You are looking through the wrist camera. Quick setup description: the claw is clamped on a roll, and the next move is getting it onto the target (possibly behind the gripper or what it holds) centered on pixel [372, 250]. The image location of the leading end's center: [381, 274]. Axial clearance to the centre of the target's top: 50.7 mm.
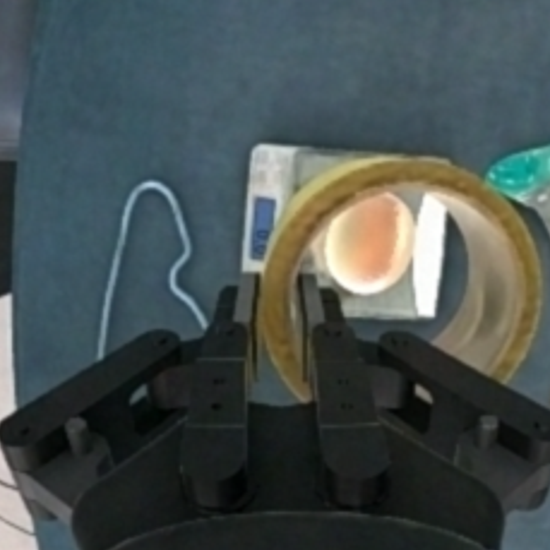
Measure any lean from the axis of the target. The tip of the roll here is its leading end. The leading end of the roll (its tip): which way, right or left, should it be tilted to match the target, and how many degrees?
Right, 7°
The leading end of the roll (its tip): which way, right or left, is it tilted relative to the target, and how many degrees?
Left, 7°
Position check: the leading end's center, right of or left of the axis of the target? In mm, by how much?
Right, 1.3 mm
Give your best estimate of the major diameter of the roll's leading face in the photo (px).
230 px
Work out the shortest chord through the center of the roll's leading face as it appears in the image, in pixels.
219 px
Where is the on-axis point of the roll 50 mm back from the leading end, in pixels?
[408, 305]
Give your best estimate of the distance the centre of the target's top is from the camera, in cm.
29.0 cm
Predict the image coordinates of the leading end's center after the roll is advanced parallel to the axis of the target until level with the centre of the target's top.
[374, 256]
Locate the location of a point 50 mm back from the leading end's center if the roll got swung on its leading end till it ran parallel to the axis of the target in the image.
[391, 300]
